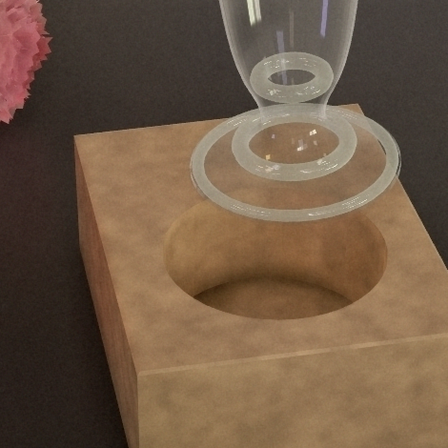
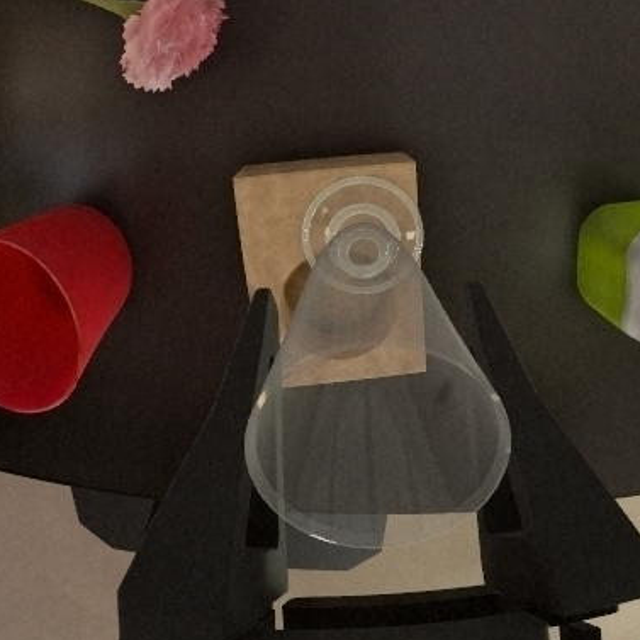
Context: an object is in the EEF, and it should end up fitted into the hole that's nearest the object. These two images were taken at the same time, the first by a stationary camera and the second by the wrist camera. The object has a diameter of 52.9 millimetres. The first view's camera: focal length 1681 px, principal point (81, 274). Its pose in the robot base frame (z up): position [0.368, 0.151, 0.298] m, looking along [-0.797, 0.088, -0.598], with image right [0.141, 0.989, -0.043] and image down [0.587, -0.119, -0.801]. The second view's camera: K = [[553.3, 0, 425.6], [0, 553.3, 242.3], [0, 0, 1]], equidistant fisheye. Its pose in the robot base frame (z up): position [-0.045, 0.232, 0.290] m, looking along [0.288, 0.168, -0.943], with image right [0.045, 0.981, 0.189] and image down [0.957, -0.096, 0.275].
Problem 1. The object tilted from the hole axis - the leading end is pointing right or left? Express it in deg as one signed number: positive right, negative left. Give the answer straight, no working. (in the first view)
3.3
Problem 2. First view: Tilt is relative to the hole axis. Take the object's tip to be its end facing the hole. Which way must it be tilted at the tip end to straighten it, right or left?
left
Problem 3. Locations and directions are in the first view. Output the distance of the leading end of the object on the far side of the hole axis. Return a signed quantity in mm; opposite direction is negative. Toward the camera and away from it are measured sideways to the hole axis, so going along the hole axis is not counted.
34.6
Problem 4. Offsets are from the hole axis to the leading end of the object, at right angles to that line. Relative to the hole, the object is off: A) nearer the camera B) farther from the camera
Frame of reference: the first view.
B
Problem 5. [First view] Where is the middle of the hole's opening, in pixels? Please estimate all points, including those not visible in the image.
(274, 250)
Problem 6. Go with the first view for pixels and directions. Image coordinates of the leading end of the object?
(294, 165)
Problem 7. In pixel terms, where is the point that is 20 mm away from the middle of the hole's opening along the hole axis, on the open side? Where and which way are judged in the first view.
(276, 180)
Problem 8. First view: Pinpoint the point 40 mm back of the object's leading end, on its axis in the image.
(290, 26)
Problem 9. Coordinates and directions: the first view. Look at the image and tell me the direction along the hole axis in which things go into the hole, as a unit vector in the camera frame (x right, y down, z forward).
[0.04, 0.80, 0.60]
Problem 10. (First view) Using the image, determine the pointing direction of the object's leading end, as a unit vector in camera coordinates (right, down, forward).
[0.10, 0.79, 0.60]
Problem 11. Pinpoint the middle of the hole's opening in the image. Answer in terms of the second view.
(339, 306)
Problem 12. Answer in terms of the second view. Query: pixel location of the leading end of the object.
(362, 235)
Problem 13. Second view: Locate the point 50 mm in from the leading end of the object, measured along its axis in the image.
(365, 274)
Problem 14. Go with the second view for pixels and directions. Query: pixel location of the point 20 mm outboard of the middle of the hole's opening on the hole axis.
(341, 325)
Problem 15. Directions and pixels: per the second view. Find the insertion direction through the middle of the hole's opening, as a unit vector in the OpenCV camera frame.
[-0.19, -0.28, 0.94]
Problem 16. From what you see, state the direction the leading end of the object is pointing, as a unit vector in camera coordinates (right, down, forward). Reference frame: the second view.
[-0.13, -0.28, 0.95]
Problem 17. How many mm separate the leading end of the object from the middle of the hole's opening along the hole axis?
1.8 mm
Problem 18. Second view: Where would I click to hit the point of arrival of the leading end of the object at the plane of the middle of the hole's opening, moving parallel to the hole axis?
(362, 234)
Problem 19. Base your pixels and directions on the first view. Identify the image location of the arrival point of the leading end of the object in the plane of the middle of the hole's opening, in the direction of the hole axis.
(294, 170)
